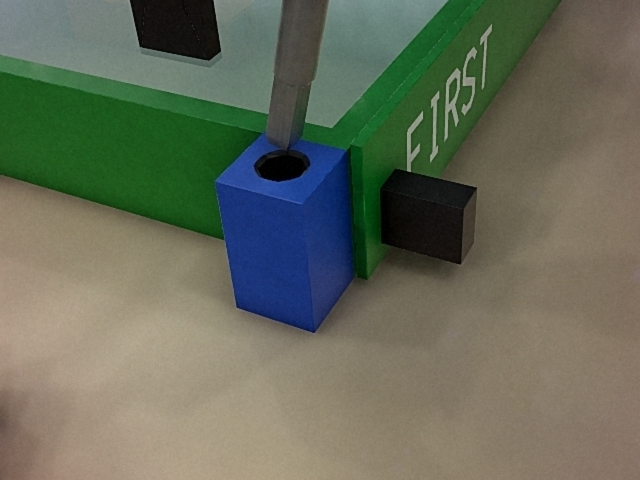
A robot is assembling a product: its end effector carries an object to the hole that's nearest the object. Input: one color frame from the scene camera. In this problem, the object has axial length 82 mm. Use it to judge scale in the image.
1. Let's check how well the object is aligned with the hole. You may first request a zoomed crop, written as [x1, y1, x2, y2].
[200, 30, 380, 210]
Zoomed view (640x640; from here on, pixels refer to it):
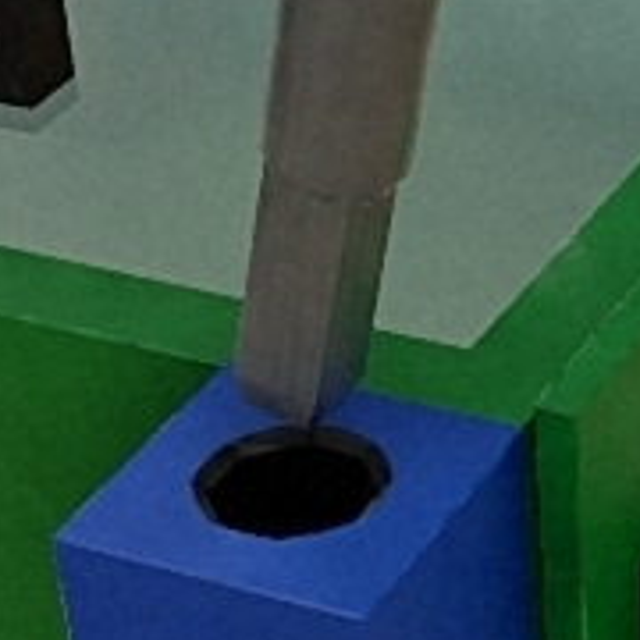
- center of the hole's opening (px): (292, 480)
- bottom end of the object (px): (293, 404)
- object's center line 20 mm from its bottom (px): (330, 178)
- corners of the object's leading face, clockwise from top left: (234, 405), (277, 373), (352, 403), (310, 437)
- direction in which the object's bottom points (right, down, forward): [-0.16, 0.80, 0.58]
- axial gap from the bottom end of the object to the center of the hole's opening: 3.9 mm
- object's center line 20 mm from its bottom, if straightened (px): (269, 182)
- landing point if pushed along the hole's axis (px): (298, 445)

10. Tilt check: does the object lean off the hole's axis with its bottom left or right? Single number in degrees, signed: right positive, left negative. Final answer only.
-13

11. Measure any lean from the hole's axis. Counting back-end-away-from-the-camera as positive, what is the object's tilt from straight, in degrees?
2 degrees

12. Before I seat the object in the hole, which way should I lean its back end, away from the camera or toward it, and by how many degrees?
Toward the camera, by 2 degrees.

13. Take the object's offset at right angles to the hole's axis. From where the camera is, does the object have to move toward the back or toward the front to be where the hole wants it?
front

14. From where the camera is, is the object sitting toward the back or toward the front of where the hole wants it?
back
